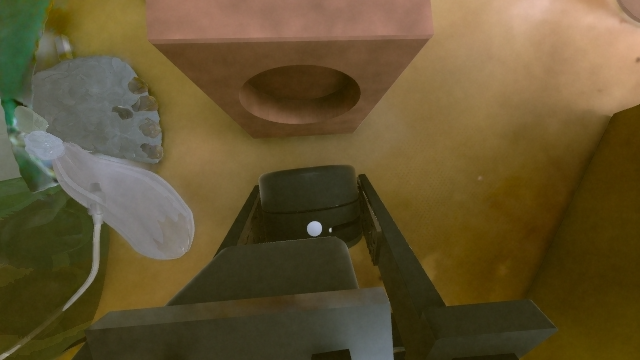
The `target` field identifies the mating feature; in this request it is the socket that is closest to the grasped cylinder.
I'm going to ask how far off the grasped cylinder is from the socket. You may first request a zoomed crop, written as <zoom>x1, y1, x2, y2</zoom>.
<zoom>210, 0, 480, 270</zoom>
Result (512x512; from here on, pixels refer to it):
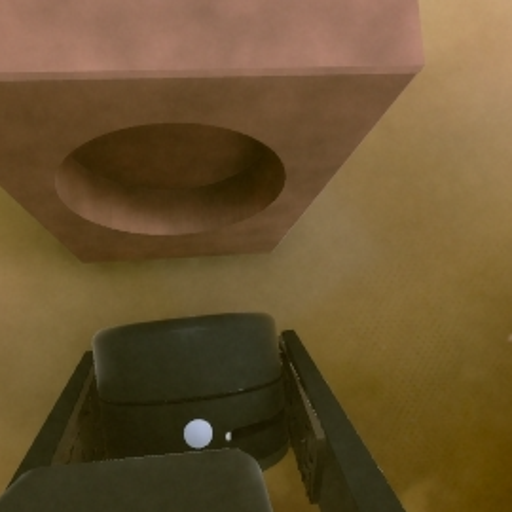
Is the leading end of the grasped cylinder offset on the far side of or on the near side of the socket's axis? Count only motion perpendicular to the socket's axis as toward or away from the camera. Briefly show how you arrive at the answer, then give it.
Leading end at (184, 320), socket at (174, 196)
Gap along the axis ≈ 30.0 mm
Pushed straight in, it lands at (177, 225)
Its miss has a component of 29.5 px to the far side
Scale that way ≈ 1.46 px/mm
Offset = 29.5 / 1.46 = 20.2 mm
Answer: Far side
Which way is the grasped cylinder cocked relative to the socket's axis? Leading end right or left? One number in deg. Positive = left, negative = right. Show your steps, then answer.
Leading end at (184, 320)
30 mm back along its center line: (195, 416)
If it were straight, that would be at (191, 418)
The difference has a component of 4.0 px right
At about 3.24 px/mm, that's 4.0 / 3.24 = 1.2 mm
Its rear end leans asin(1.2 / 30) = 2° that way, so its leading end points left
Answer: +2
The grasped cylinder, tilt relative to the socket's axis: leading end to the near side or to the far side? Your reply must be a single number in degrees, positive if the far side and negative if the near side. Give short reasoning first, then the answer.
If it were straight, the grasped cylinder would be seen about 84° from end-on
It's seen about 88° from end-on
Its rear end leans 88 - 84 = 4° to the far side, so its leading end points to the near side
Answer: -4
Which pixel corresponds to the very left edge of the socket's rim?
(62, 200)
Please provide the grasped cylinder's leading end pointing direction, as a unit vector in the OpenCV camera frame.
[-0.11, -0.99, -0.03]
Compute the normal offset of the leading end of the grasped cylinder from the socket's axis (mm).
20.2 mm
